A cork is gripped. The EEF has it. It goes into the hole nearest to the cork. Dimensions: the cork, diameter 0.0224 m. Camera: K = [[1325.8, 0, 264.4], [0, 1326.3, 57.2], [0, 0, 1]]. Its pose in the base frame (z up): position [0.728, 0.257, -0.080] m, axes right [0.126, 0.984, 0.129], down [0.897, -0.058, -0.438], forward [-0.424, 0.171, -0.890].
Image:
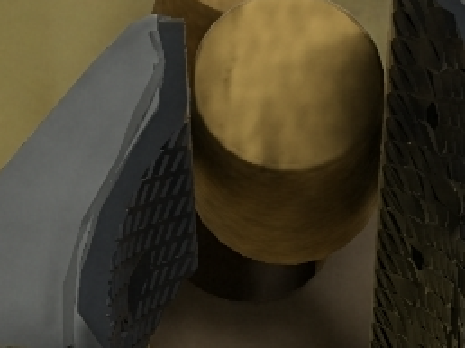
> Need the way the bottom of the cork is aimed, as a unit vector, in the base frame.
[-0.08, 0.15, -0.99]
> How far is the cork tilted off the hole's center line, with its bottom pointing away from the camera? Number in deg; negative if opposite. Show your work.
Bottom at (285, 167)
30 mm back along its center line: (287, 79)
If it were straight, that would be at (331, 50)
The difference has a component of 40.3 px toward the camera
At about 9.56 px/mm, that's 40.3 / 9.56 = 4.2 mm
Its tail end leans asin(4.2 / 30) = 8° that way, so its bottom points away from the camera
Answer: 8
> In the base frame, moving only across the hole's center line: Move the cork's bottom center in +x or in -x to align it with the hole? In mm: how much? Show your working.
Move right ≈ -2.6 mm, along [0.44, 0.90, 0.00]
Move away from the camera ≈ -0.7 mm, along [-0.90, 0.44, 0.00]
x: -2.6 × 0.44 + -0.7 × -0.9 = -0.5 mm
Answer: -x, 0.5 mm
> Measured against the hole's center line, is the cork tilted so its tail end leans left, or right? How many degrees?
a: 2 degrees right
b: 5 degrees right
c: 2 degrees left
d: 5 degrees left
d
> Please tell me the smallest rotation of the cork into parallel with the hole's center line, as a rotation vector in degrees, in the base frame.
[-9, -5, 0]
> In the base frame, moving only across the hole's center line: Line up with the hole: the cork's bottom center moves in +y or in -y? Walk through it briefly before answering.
Move right ≈ -2.6 mm, along [0.44, 0.90, 0.00]
Move away from the camera ≈ -0.7 mm, along [-0.90, 0.44, 0.00]
y: -2.6 × 0.9 + -0.7 × 0.44 = -2.6 mm
Answer: -y
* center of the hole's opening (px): (246, 208)
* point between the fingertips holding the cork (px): (286, 35)
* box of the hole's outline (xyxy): [150, 120, 340, 302]
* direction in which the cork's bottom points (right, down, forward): [0.01, 0.35, 0.94]
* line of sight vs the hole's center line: 21 degrees
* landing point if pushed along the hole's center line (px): (268, 211)
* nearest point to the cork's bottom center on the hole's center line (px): (261, 164)
